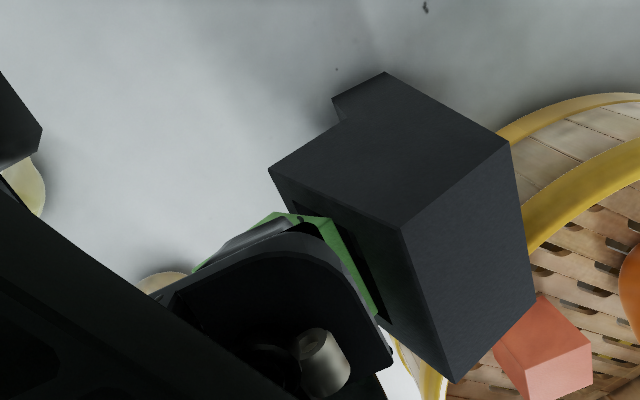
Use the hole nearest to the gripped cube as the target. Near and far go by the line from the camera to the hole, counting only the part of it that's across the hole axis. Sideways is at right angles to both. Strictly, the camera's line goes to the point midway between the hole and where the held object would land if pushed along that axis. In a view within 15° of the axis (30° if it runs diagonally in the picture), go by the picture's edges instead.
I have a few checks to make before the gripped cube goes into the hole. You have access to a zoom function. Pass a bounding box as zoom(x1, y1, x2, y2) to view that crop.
zoom(230, 140, 460, 370)
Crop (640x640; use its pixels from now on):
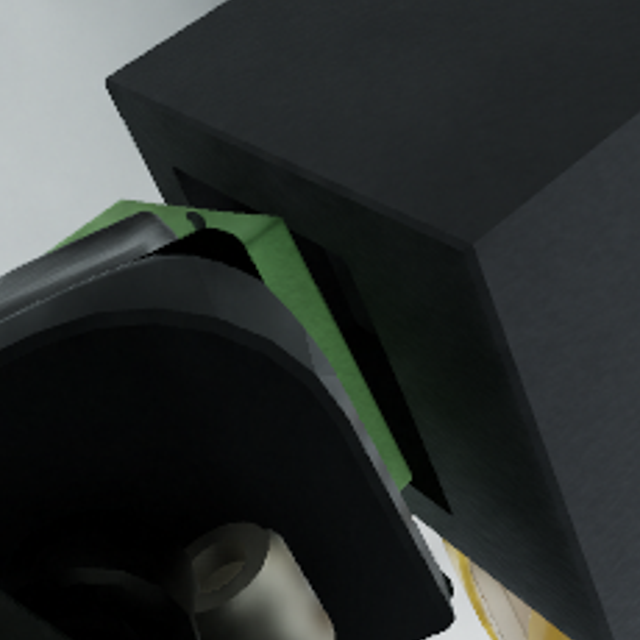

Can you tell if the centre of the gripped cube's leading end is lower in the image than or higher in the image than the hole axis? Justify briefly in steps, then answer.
Leading end at (262, 328), hole at (306, 334)
Gap along the axis ≈ 3.8 mm
Pushed straight in, it lands at (287, 309)
Its miss has a component of 31.1 px up in the image
Scale that way ≈ 8.62 px/mm
Offset = 31.1 / 8.62 = 3.6 mm
Final answer: Higher

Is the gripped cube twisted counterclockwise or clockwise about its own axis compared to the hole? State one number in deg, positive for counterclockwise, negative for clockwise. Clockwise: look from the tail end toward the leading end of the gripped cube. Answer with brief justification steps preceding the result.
Across its leading end, its midline runs from (194, 203) to (324, 443)
Matched to the hole, that would run from (209, 206) to (309, 436)
So it's rolled about 10° counterclockwise
Final answer: 10

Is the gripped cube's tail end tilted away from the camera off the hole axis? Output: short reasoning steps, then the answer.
Leading end at (262, 328)
10 mm back along its center line: (200, 382)
If it were straight, that would be at (194, 380)
The difference has a component of 2.4 px toward the camera
At about 1.62 px/mm, that's 2.4 / 1.62 = 1.5 mm
Its tail end leans asin(1.5 / 10) = 9° that way, so its leading end points away from the camera
Final answer: No

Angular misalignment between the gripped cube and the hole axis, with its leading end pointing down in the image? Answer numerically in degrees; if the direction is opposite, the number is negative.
-3

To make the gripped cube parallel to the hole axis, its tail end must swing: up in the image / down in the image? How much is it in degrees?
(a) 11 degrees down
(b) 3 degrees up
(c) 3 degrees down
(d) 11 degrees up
b

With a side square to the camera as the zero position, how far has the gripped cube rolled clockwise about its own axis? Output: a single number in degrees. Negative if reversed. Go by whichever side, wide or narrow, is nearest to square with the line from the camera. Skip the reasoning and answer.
29

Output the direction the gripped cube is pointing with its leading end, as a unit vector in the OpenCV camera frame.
[0.70, -0.54, 0.46]
